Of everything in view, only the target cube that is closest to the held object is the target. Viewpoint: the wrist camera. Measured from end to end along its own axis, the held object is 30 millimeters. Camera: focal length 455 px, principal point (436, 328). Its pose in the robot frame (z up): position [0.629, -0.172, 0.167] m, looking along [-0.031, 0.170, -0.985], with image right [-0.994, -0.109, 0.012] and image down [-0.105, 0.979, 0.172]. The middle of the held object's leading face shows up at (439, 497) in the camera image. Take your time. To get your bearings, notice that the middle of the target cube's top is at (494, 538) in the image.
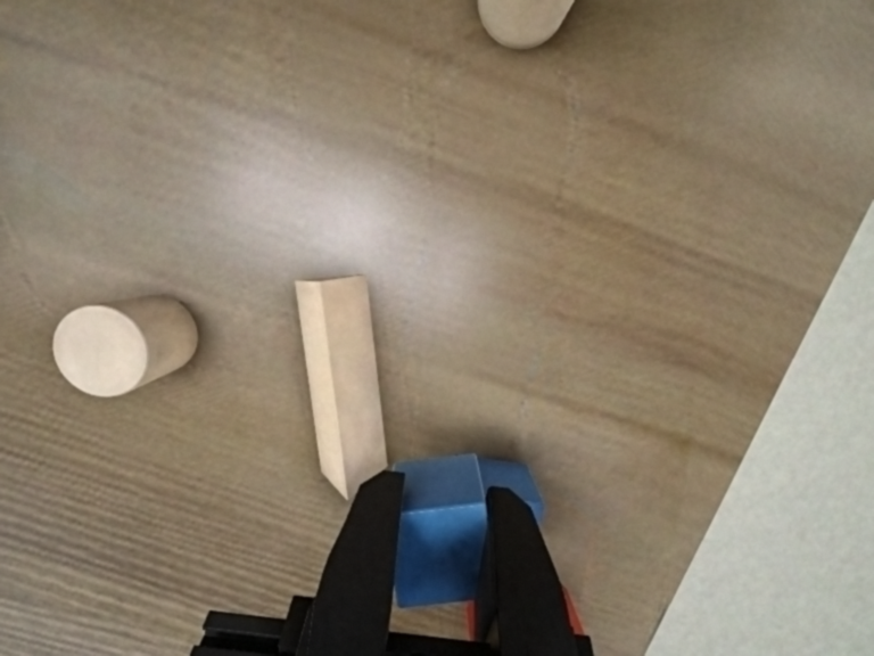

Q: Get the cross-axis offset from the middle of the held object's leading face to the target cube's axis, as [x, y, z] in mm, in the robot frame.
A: [-20.2, 13.5, 0.0]
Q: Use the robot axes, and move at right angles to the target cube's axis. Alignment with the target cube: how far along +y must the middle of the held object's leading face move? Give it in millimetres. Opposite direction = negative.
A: +14
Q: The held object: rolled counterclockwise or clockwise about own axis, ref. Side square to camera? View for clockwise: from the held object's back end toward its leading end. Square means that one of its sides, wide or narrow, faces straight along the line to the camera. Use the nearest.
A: Counterclockwise
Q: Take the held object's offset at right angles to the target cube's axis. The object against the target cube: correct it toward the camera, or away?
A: away
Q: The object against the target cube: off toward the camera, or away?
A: toward the camera
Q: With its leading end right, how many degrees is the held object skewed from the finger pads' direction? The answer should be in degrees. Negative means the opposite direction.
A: -0.5
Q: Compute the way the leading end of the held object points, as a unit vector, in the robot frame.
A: [-0.01, 0.00, -1.00]
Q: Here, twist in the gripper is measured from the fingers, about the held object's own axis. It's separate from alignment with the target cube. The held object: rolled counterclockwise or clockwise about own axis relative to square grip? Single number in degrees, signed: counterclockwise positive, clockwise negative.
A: +14.3
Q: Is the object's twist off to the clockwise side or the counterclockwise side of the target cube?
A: counterclockwise
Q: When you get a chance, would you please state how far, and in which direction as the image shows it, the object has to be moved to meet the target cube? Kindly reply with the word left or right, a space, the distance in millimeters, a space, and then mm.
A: right 16 mm
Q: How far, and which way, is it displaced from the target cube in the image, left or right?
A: 16 mm left
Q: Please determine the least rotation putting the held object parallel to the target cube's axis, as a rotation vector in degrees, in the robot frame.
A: [0, -1, 0]
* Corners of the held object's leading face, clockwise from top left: (393, 461), (476, 452), (485, 531), (404, 540)
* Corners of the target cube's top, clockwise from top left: (459, 491), (545, 503), (528, 582), (445, 572)
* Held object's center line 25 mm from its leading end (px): (440, 545)
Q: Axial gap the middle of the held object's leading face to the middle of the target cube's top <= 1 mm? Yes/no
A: Yes
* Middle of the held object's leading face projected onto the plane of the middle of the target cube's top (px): (439, 495)
